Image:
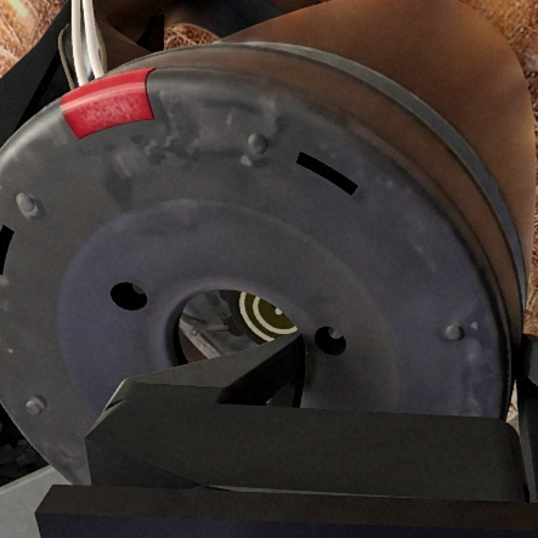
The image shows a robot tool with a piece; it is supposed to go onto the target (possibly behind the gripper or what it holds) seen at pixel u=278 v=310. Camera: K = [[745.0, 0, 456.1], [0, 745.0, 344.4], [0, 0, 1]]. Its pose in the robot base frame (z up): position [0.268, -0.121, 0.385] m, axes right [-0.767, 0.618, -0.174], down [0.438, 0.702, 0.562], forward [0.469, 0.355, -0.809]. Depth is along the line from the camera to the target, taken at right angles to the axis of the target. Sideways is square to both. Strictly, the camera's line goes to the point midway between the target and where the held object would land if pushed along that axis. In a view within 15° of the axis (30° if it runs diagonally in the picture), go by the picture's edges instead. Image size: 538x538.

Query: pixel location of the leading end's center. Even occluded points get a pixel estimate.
(266, 318)
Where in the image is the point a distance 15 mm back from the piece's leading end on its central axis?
(248, 342)
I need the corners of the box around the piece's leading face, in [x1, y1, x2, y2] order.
[15, 43, 523, 512]
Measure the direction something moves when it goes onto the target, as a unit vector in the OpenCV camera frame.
[0.17, -0.56, 0.81]
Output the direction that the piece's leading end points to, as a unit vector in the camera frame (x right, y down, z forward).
[0.12, -0.49, 0.86]
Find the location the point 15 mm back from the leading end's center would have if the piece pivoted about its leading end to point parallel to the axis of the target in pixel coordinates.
(246, 346)
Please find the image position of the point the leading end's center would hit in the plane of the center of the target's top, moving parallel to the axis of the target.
(278, 301)
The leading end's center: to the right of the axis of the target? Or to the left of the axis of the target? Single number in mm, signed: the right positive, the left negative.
-1.8
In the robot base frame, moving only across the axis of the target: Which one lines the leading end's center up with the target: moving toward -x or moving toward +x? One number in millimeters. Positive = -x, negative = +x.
-2.4
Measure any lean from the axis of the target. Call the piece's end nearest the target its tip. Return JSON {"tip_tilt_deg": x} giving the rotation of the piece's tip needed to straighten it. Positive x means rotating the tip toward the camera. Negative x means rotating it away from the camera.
{"tip_tilt_deg": 6}
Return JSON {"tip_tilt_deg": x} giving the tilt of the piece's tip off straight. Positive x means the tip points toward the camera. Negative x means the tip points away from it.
{"tip_tilt_deg": -6}
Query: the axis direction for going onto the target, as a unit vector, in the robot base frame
[0.00, 0.00, -1.00]
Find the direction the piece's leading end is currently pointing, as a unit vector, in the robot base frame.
[0.10, 0.04, -0.99]
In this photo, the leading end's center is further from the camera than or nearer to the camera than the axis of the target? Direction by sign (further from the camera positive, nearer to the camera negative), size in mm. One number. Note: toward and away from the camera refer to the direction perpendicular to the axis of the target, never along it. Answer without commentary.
-3.0
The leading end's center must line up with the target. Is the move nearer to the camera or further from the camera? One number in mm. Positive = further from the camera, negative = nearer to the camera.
3.0
